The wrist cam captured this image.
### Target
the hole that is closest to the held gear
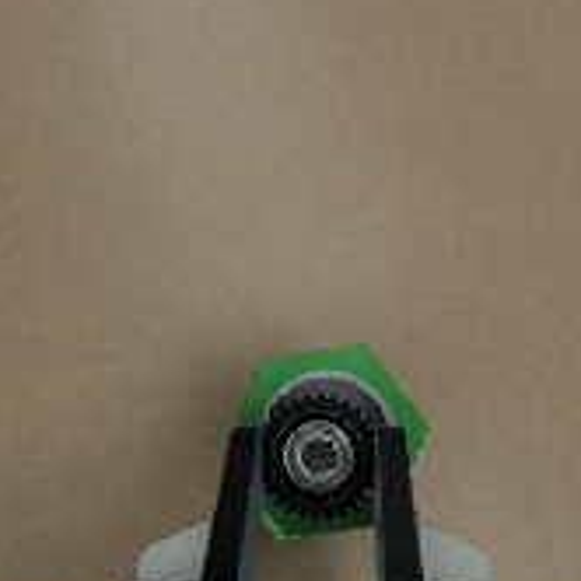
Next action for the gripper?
Shift the held gear 1.4 mm to the right and 2.4 mm toward the top of the picture. Then slide it straight in.
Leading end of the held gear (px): [320, 451]
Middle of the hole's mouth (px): [326, 440]
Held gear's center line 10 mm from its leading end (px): [318, 455]
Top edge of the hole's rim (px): [326, 376]
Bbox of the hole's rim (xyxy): [262, 376, 390, 505]
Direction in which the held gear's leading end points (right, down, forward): [0.02, 0.07, 1.00]
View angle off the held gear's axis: 5.8°
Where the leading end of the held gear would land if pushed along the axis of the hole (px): [320, 450]
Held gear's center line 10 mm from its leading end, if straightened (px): [318, 455]
